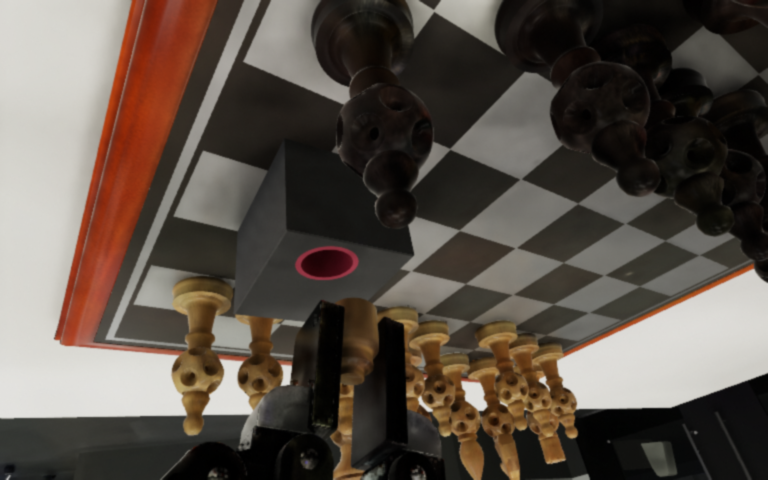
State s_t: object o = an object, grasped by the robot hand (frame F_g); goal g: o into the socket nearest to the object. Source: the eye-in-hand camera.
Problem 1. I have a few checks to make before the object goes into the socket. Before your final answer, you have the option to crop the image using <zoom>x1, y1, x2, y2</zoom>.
<zoom>250, 190, 500, 440</zoom>
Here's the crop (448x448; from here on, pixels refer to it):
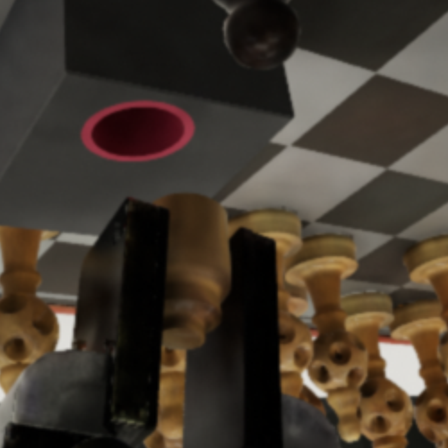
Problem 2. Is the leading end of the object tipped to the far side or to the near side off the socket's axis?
far side
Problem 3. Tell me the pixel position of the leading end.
(186, 214)
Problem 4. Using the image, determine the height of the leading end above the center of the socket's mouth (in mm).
17.6
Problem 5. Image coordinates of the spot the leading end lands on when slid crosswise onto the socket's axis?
(145, 218)
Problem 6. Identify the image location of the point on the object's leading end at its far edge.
(186, 237)
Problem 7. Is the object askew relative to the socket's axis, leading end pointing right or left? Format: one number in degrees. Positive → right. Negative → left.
8
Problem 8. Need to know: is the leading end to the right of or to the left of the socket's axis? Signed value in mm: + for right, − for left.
7.1
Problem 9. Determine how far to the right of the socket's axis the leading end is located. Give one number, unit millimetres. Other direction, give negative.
7.1
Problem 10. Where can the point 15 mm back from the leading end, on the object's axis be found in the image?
(182, 292)
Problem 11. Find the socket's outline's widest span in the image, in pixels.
93
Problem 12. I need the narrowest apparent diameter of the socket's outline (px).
49
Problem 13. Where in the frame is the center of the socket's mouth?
(138, 132)
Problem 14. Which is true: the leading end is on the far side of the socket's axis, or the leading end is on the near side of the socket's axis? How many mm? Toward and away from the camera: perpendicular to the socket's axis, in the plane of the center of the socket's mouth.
0.3 mm to the far side
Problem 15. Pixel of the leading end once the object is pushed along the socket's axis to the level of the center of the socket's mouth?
(176, 130)
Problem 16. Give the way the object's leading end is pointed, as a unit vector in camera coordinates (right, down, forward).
[-0.01, -0.73, 0.68]
